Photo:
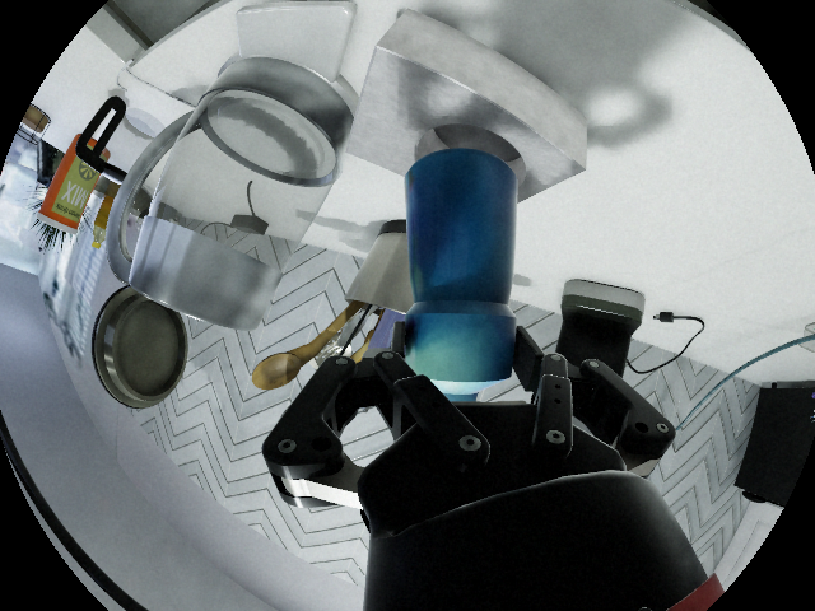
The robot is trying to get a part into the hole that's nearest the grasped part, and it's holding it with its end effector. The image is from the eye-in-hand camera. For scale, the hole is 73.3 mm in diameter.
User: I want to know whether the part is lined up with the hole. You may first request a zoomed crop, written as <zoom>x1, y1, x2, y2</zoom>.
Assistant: <zoom>200, 40, 620, 460</zoom>
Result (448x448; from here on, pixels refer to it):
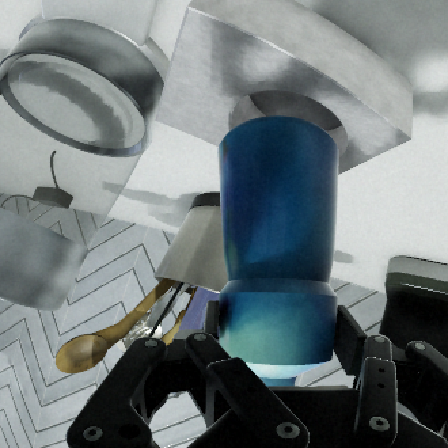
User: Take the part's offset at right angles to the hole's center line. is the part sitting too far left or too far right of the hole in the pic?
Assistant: too far left
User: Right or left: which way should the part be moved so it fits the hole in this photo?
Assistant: right
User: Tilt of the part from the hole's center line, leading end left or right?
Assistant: left
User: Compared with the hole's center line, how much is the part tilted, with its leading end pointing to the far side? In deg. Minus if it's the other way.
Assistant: -3
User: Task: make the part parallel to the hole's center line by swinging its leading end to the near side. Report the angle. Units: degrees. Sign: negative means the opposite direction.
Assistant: -3
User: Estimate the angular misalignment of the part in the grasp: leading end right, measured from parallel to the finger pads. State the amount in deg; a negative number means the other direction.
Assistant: 0
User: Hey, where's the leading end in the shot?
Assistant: (277, 147)
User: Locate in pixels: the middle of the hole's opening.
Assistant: (288, 132)
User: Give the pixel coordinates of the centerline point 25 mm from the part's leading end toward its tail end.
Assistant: (278, 184)
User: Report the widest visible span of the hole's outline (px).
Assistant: 120
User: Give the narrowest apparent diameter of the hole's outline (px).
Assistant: 69
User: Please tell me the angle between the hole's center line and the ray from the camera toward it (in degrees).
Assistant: 53
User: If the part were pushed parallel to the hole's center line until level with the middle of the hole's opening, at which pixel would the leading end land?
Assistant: (282, 132)
